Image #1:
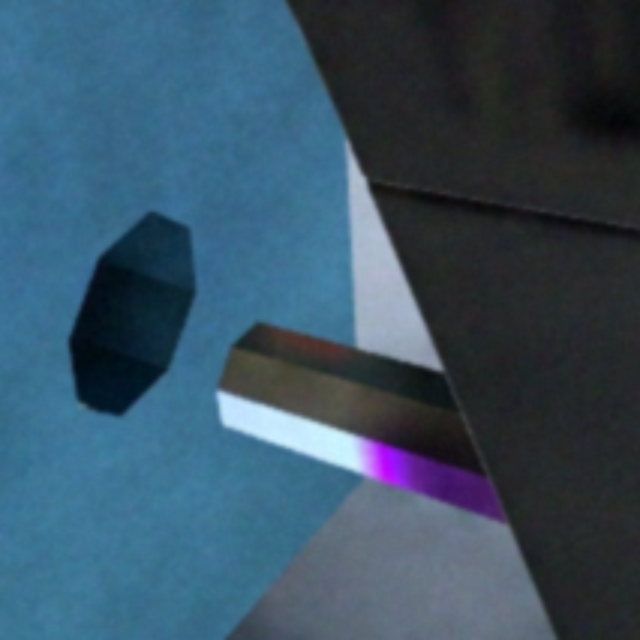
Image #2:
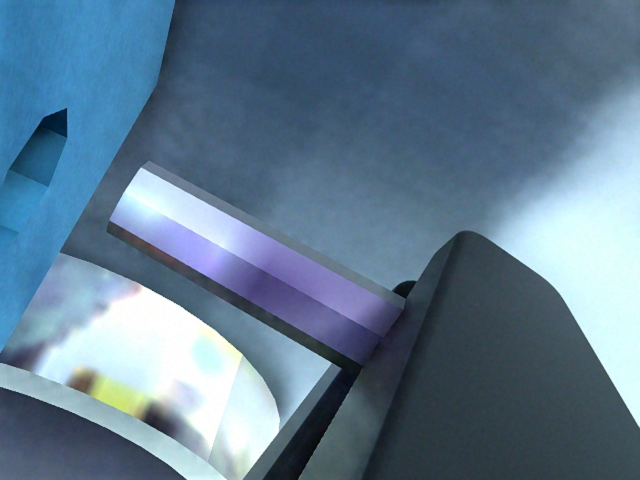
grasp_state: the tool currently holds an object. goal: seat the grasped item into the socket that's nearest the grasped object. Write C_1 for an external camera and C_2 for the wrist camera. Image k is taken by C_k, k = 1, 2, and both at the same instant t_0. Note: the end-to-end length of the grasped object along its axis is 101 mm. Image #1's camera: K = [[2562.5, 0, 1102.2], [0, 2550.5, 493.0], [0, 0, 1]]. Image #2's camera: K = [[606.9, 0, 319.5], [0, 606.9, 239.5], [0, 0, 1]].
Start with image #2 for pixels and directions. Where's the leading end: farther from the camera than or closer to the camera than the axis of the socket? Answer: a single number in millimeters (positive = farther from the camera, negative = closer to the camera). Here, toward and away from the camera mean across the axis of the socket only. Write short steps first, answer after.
Image #2: leading end at (127, 195), socket at (30, 179)
Image #1: leading end at (251, 376), socket at (135, 315)
Let g be the gap along the axis, d the offset away from image #2's camera, and s the offset downward in image #2
s ≈ -1.8 mm
In image #2 it looks 6.1 mm out along the axis: 0.97 g + 0.24 d = 6.1
In image #1 it looks 1.0 mm across the axis (down is positive): 0.93 d - 0.36 s = 1.0
Solving: g = 6.2 mm, d = 0.4 mm
Final answer: 0.4
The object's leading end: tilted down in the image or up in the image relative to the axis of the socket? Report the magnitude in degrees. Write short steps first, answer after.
Leading end at (127, 195)
20 mm back along its center line: (358, 324)
If it were straight, that would be at (367, 305)
The difference has a component of 21.5 px down in the image
At about 12.72 px/mm, that's 21.5 / 12.72 = 1.7 mm
Its rear end leans asin(1.7 / 20) = 5° that way, so its leading end points up in the image
Final answer: 5° up
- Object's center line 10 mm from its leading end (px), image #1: (425, 430)
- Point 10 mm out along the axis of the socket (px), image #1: (312, 376)
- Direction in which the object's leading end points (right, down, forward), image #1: [-0.94, -0.28, 0.20]
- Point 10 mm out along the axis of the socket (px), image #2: (165, 239)
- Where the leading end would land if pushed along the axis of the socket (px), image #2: (43, 157)
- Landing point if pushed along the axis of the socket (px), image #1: (142, 338)
